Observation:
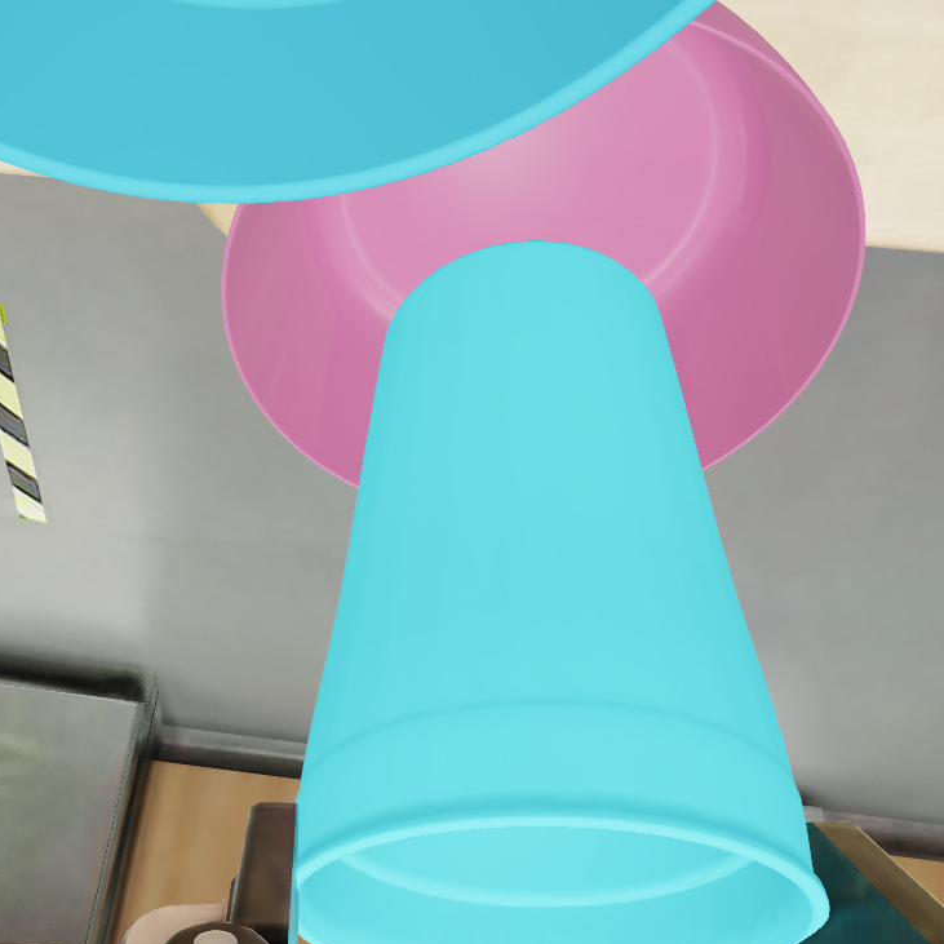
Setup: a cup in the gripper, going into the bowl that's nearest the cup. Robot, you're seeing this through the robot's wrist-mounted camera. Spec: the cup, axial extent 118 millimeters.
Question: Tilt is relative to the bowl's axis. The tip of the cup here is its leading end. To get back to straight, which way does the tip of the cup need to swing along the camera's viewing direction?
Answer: Away from the camera
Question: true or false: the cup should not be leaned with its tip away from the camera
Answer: false
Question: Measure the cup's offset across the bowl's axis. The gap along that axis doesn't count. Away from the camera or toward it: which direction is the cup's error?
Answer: Away from the camera.
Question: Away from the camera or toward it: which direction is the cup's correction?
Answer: Toward the camera.
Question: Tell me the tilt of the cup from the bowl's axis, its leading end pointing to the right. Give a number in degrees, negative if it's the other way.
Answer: -0.3
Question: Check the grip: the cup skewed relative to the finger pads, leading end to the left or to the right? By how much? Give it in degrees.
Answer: 2.8 deg right
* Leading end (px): (519, 347)
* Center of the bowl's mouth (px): (524, 319)
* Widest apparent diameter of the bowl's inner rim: 637 px
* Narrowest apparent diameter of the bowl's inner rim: 499 px
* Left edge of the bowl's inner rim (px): (234, 345)
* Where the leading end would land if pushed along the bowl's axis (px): (519, 341)
